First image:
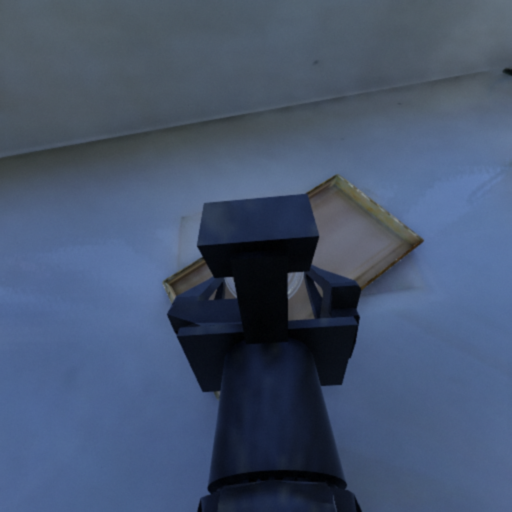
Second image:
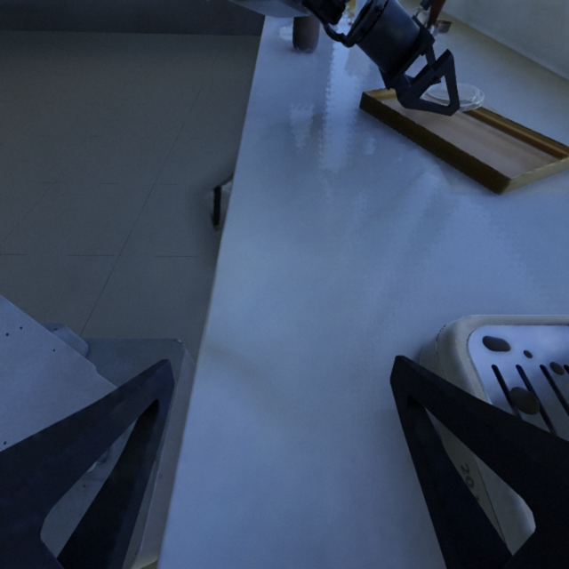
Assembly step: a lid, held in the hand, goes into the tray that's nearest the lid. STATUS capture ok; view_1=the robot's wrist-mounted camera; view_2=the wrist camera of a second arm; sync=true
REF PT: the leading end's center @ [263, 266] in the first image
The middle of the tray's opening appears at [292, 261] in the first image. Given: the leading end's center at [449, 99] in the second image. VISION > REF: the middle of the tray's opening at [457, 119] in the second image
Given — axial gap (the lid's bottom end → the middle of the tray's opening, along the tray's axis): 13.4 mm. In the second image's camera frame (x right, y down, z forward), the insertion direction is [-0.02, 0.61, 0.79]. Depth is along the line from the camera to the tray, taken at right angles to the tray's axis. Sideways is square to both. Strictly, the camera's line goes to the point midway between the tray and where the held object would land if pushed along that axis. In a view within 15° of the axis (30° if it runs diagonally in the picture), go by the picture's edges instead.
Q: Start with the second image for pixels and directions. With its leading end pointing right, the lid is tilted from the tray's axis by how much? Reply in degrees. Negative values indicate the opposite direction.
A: 6
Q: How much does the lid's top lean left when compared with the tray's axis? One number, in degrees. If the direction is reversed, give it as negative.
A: 6
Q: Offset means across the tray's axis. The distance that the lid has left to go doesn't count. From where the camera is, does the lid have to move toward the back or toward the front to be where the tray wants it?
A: front
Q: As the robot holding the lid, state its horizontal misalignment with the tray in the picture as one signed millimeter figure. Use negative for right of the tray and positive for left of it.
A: +21.7 mm
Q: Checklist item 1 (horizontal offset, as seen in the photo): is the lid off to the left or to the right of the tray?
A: Left
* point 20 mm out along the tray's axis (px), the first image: [293, 253]
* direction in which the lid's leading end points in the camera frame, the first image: [0.08, 0.33, 0.94]
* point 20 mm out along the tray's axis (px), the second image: [465, 103]
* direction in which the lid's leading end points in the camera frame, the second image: [0.09, 0.62, 0.78]
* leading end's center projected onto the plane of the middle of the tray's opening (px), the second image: [445, 109]
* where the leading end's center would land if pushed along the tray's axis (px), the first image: [263, 270]
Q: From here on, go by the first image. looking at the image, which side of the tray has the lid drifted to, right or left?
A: left
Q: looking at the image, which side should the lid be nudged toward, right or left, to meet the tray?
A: right
